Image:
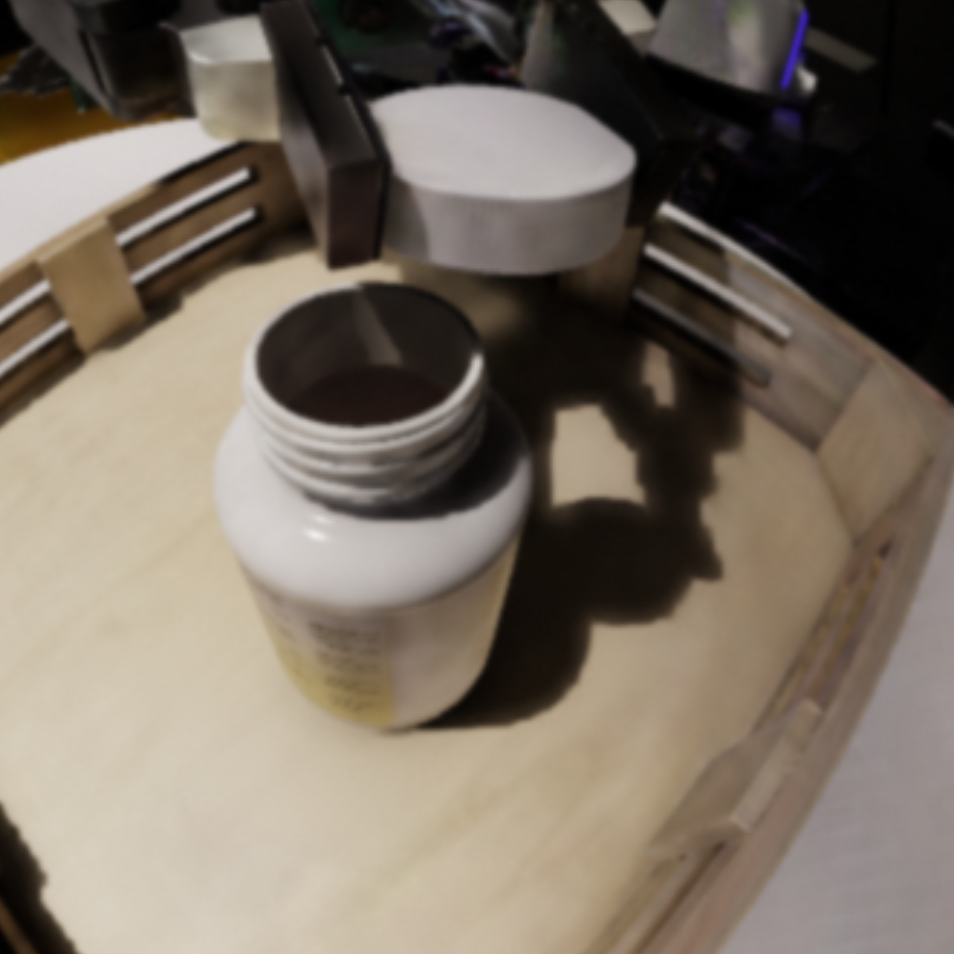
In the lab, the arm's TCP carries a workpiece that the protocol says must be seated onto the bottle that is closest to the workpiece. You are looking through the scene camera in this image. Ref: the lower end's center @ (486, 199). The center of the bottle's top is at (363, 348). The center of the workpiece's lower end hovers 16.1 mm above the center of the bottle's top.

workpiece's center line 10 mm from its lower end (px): (489, 139)
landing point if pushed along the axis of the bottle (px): (480, 285)
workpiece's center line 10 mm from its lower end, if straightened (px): (489, 138)
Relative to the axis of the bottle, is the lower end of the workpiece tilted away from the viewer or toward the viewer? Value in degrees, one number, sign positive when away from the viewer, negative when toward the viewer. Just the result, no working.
+1
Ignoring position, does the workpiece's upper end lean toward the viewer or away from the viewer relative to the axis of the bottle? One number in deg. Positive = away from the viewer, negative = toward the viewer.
-1
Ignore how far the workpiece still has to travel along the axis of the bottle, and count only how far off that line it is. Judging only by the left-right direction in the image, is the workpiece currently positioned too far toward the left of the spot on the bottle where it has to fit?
No
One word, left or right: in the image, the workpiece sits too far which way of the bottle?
right
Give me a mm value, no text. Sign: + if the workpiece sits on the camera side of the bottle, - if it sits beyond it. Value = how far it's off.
-16.6
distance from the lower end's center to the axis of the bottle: 24.1 mm
